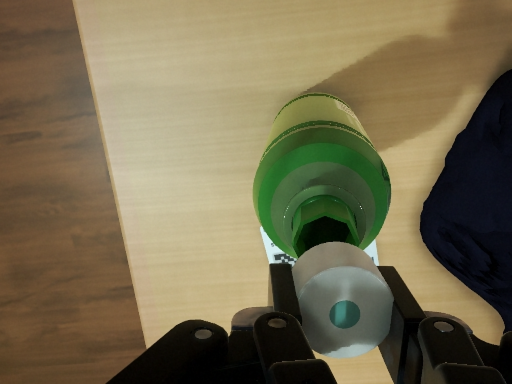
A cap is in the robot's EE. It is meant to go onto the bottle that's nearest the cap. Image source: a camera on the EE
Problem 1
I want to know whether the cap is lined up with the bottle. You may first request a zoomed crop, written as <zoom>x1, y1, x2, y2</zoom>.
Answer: <zoom>230, 160, 410, 340</zoom>
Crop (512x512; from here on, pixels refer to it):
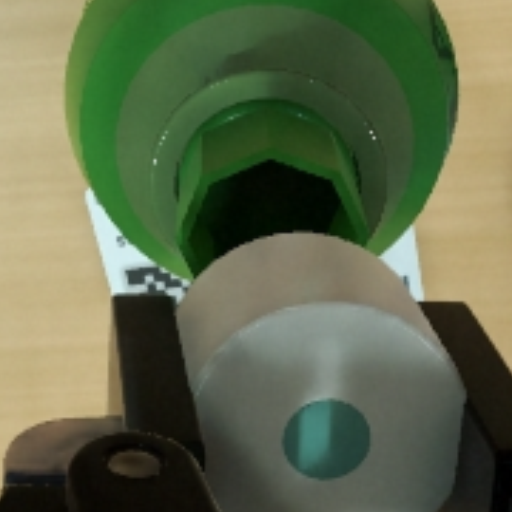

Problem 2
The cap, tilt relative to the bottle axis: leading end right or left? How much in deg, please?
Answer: left, 6 degrees

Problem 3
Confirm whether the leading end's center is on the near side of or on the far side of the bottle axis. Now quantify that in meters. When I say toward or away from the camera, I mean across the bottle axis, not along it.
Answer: far side, 0.005 m

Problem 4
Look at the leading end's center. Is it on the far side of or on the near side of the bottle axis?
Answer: far side

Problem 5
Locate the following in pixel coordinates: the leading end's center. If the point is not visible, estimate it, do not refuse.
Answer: [293, 351]

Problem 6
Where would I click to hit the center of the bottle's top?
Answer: [272, 238]

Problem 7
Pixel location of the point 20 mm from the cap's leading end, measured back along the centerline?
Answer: [325, 436]

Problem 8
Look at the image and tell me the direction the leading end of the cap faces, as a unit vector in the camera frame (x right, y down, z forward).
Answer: [-0.02, -0.26, 0.96]

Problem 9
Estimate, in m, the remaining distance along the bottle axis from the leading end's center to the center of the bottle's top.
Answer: 0.021 m

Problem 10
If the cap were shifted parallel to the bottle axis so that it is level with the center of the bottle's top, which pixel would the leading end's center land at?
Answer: [284, 273]

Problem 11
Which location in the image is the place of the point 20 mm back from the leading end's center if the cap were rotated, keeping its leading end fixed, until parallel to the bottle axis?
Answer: [303, 443]
